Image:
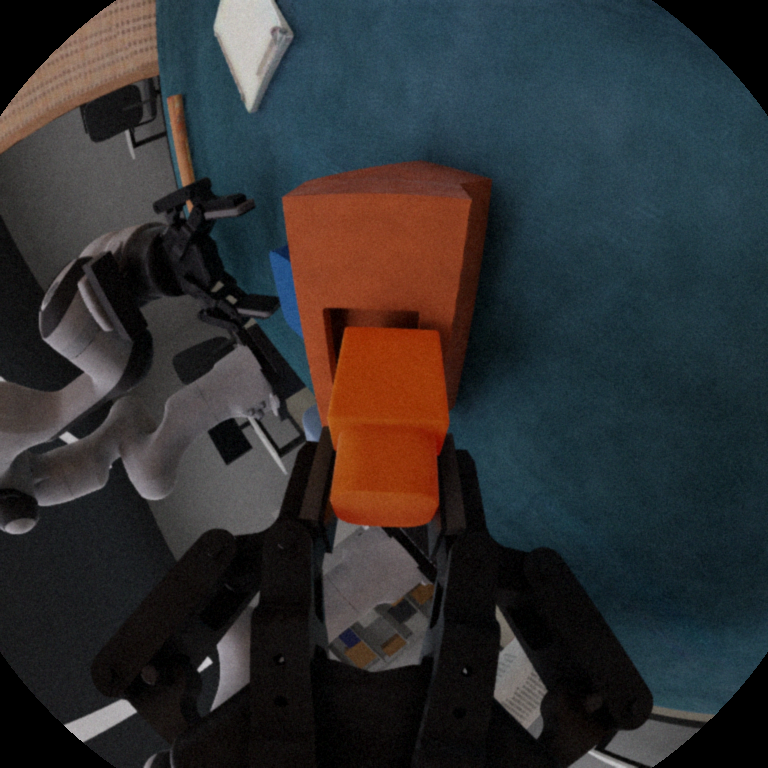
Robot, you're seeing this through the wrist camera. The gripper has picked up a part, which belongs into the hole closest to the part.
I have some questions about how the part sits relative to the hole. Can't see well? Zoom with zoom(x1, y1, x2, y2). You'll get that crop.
zoom(160, 220, 530, 590)
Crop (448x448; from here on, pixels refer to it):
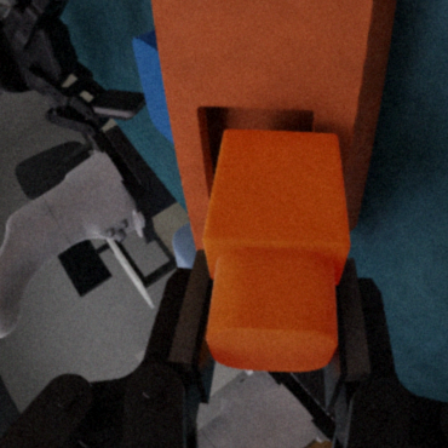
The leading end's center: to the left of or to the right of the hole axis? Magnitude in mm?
Right, 7.4 mm
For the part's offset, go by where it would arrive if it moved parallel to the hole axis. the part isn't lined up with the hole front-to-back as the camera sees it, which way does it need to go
forward, toward the camera
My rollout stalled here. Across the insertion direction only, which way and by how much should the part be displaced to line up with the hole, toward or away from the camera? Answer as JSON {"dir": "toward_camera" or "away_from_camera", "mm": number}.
{"dir": "toward_camera", "mm": 1.7}
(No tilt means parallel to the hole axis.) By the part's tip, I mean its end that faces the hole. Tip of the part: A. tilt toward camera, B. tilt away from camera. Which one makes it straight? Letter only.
B
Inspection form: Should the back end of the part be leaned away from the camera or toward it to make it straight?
The back end should be leaned 2° toward the camera.
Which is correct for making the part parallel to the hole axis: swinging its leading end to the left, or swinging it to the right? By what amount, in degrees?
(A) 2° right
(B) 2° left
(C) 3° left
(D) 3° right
A
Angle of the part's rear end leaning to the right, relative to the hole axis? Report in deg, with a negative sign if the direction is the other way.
2
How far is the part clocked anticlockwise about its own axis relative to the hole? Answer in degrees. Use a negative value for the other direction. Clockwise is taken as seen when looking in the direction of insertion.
-1
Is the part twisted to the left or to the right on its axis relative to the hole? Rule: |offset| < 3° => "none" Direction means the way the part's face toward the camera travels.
none
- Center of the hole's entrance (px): (257,190)
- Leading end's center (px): (277,205)
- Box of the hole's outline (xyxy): [196, 106, 316, 251]
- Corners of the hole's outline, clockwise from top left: (196,106), (316,110), (301,251), (216,246)
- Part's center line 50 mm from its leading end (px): (271,348)
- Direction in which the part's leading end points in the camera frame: [0.04, -0.74, 0.67]
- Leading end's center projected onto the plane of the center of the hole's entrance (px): (278,196)
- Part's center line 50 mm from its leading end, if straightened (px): (267,345)
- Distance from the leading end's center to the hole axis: 7.6 mm
